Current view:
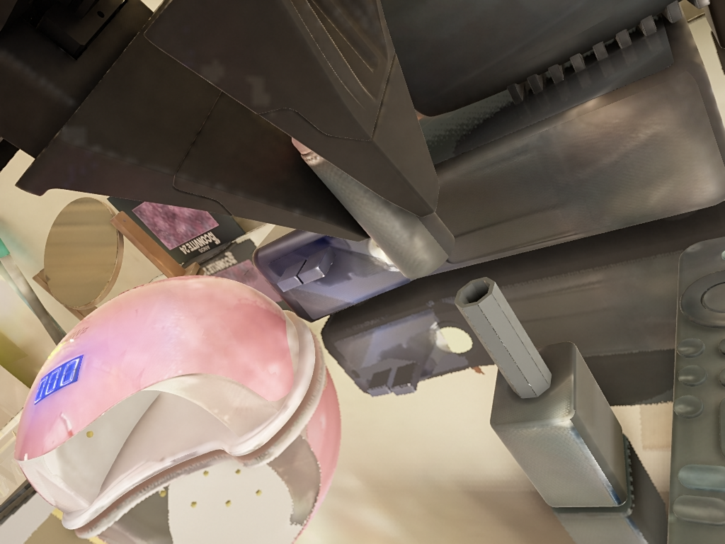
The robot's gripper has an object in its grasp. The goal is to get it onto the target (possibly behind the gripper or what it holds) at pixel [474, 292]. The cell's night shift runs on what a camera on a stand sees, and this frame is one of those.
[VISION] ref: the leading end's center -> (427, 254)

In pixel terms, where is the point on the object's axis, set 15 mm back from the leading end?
(395, 216)
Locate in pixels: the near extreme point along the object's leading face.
(436, 269)
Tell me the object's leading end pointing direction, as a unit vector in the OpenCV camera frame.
[0.61, 0.65, 0.46]
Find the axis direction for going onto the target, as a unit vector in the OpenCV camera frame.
[0.55, 0.74, 0.39]
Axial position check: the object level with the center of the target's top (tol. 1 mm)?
no
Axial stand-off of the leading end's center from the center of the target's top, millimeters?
18 mm
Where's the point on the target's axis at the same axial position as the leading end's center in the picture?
(442, 243)
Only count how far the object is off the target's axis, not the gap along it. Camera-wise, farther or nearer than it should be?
Nearer
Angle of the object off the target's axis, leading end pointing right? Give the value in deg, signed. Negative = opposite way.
5
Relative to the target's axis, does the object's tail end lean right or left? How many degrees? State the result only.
5° left
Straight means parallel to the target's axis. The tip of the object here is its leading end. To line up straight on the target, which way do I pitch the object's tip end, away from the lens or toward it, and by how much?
Toward the lens, 6°
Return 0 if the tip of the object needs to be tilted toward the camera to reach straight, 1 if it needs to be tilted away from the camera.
0
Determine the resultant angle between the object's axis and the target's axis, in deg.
8
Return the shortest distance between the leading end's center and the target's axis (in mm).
5
